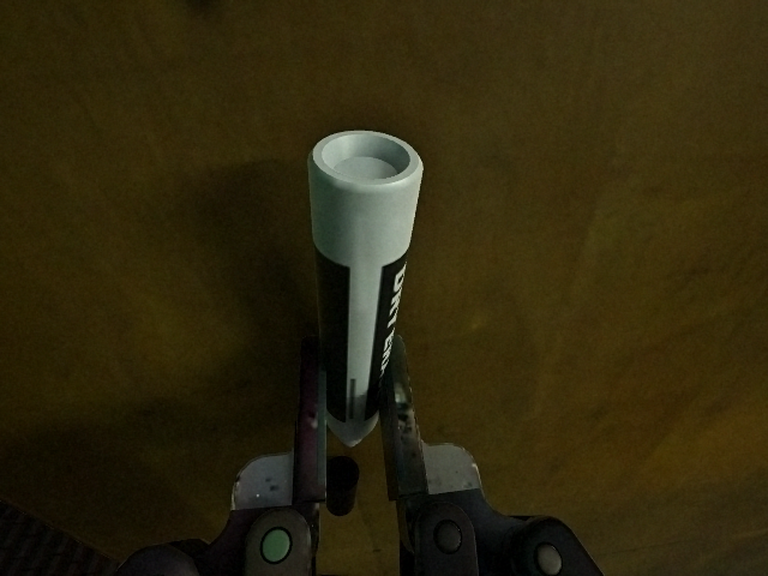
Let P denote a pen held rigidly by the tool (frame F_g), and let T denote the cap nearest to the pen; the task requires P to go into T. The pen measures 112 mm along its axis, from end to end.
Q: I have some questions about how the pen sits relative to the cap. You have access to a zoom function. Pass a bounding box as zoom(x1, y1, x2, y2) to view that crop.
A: zoom(260, 360, 420, 520)
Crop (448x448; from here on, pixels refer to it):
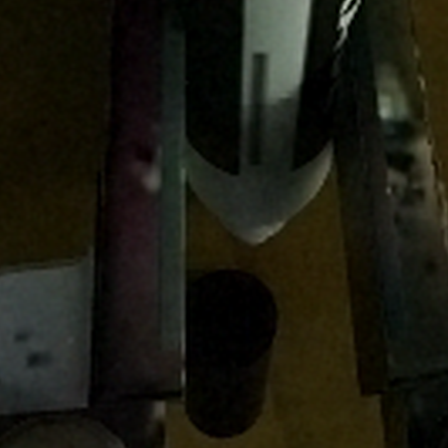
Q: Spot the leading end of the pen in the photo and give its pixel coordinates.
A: (253, 224)
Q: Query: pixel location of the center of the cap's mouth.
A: (227, 318)
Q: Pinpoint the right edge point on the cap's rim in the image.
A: (268, 318)
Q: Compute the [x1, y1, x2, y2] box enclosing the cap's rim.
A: [185, 278, 268, 361]
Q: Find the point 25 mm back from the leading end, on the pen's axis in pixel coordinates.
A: (257, 141)
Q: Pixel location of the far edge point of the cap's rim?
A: (229, 277)
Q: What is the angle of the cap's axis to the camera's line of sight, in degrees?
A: 24
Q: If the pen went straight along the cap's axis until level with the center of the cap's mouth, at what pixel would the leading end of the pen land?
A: (248, 300)
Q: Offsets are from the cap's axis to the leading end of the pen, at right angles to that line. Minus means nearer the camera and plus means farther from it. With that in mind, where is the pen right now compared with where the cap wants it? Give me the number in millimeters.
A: +2.5 mm
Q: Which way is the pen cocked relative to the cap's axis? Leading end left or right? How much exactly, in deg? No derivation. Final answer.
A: 0 degrees
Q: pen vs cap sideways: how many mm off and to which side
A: 3.0 mm, right
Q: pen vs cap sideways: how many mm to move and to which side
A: 3.0 mm, left
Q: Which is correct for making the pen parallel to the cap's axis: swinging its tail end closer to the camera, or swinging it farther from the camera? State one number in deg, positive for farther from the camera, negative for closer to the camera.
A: +8
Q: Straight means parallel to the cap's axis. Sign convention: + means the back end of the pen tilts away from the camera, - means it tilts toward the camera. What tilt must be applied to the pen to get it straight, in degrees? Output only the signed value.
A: +8
